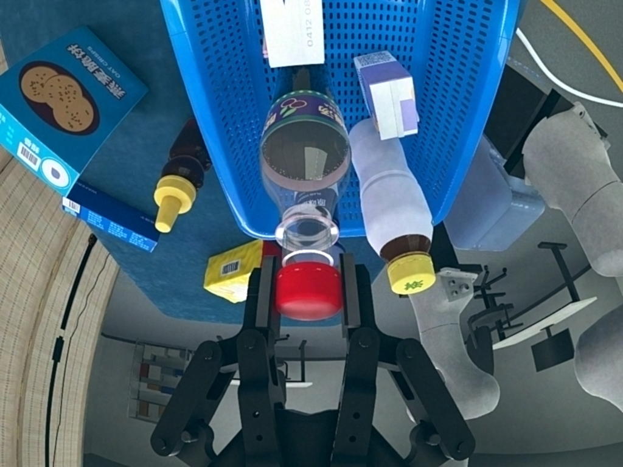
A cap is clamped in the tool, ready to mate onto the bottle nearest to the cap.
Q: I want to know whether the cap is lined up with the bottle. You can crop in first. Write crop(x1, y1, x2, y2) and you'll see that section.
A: crop(260, 220, 370, 330)
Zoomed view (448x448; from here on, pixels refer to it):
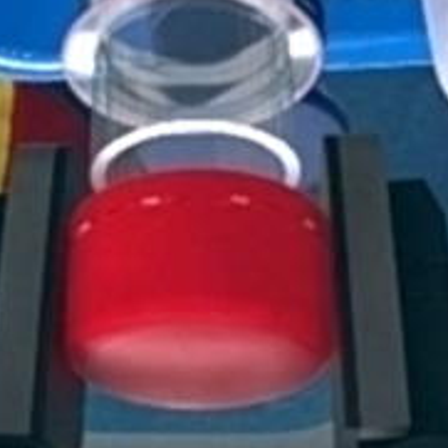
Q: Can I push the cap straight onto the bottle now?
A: Not yet. Shift the cap 3.0 mm toward the viewer. Then guide it straight on.
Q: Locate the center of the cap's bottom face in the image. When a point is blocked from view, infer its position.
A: (199, 235)
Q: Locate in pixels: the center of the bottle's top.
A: (195, 178)
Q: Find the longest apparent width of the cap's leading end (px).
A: 258 px
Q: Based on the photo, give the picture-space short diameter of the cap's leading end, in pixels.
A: 125 px
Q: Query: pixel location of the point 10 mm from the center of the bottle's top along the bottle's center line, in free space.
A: (197, 254)
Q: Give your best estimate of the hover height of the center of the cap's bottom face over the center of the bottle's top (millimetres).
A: 6.1 mm
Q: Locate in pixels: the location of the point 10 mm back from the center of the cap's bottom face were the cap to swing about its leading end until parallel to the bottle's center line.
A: (201, 313)
